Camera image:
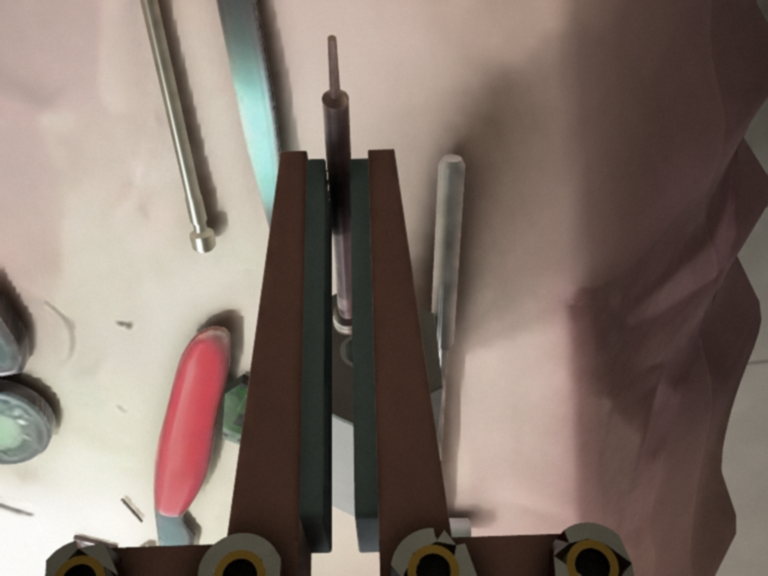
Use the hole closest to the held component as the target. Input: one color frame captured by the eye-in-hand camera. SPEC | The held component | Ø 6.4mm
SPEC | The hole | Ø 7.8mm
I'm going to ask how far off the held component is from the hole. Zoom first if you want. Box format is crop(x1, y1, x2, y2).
crop(270, 230, 460, 420)
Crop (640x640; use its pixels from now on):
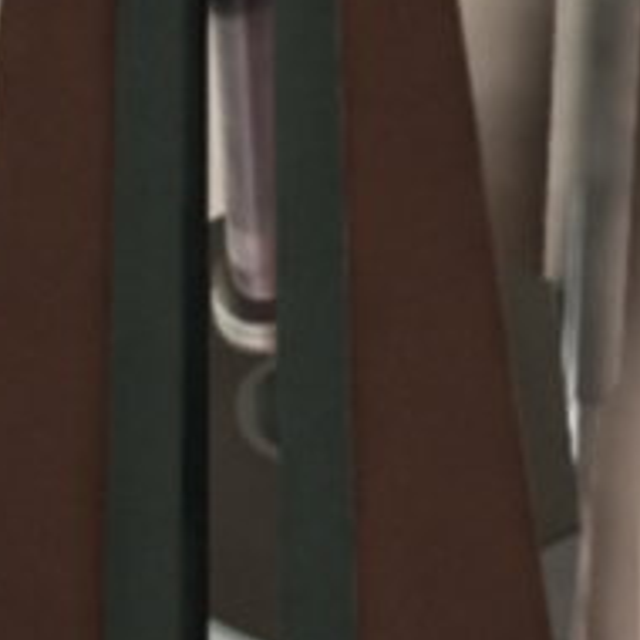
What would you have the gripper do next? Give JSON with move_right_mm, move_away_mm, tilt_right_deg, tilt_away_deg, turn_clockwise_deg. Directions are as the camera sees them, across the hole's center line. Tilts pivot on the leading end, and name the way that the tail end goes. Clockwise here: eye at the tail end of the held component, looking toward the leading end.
{"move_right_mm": 2.6, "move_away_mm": 0.1, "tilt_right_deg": 0, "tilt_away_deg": 9, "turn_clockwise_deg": 0}
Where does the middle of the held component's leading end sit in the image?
[263, 316]
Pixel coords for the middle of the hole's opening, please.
[306, 406]
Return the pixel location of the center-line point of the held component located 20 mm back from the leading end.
[254, 161]
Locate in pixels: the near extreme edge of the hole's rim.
[308, 453]
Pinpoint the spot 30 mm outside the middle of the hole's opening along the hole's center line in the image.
[298, 119]
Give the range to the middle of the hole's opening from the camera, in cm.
19.1 cm
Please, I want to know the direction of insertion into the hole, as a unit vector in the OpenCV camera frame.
[-0.01, 0.64, 0.77]
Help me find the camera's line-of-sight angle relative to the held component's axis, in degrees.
27.7
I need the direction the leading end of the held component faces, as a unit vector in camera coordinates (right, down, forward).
[-0.01, 0.50, 0.86]
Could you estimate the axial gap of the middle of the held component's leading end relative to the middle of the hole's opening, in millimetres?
10
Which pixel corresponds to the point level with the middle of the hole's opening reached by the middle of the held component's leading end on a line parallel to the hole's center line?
[267, 408]
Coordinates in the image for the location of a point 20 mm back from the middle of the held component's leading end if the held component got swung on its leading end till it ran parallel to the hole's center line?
[254, 117]
